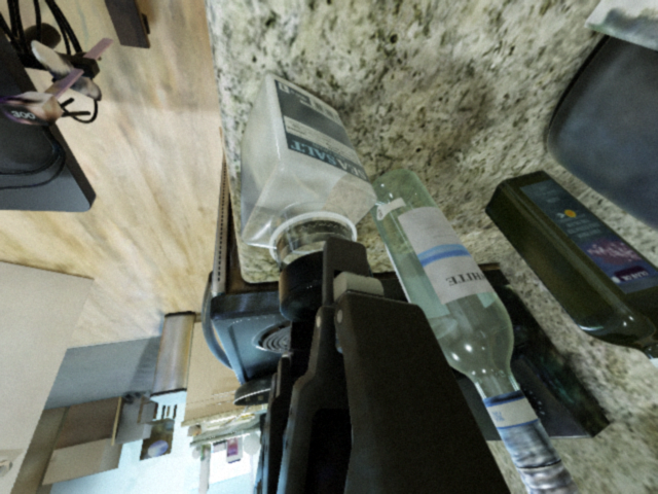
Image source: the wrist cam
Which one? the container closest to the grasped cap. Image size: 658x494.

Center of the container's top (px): (319, 265)
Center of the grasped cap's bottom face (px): (325, 276)
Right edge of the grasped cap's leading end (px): (370, 268)
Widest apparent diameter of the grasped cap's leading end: 92 px
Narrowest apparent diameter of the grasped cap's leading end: 47 px
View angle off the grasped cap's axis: 60 degrees
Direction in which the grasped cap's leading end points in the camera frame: [-0.14, -0.79, 0.60]
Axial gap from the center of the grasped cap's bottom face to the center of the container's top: 5.3 mm
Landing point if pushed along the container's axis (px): (323, 269)
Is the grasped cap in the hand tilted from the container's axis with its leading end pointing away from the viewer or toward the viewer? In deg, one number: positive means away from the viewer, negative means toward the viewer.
1
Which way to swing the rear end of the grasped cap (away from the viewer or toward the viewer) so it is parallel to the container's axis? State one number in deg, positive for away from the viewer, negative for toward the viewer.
1
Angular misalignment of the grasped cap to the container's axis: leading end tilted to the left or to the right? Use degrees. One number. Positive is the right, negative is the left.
4
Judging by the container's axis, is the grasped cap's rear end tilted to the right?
No
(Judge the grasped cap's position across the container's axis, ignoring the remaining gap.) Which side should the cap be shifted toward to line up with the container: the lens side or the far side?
the lens side
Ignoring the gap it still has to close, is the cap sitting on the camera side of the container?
No
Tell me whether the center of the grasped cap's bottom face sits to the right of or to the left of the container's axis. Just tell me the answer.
Right
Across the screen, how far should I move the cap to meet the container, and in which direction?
2.2 mm to the left
